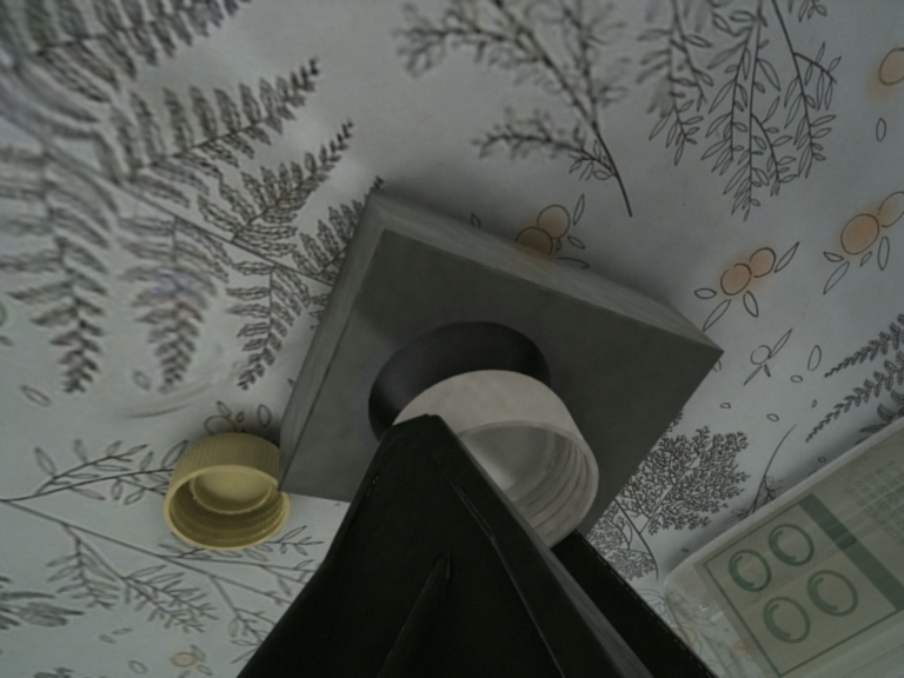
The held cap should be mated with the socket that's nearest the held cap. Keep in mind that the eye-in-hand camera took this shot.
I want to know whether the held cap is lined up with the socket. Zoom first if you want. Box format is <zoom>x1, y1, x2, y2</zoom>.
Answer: <zoom>340, 160, 720, 540</zoom>
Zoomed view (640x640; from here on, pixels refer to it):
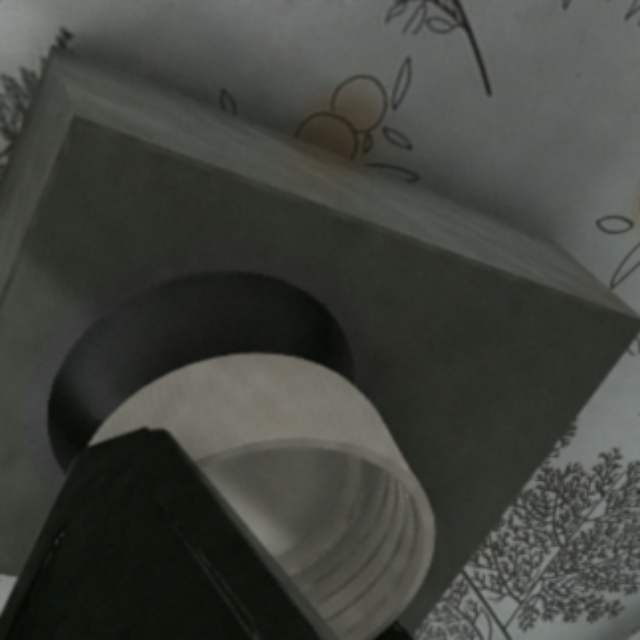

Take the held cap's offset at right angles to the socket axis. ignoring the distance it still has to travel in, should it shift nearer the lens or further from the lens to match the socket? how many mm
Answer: nearer the lens, 4.8 mm

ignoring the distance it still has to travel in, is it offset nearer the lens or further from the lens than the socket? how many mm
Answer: further from the lens, 4.8 mm

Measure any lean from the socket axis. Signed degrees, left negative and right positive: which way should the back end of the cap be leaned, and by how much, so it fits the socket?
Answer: +2°

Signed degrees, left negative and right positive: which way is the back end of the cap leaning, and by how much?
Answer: -2°
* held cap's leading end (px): [230, 477]
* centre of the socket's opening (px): [205, 408]
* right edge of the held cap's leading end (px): [378, 425]
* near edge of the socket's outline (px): [159, 282]
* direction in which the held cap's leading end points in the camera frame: [-0.18, -0.53, 0.83]
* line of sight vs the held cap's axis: 45°
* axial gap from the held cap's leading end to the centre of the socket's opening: 8.6 mm
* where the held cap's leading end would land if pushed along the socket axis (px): [214, 434]
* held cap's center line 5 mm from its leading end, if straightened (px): [240, 504]
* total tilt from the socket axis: 2°
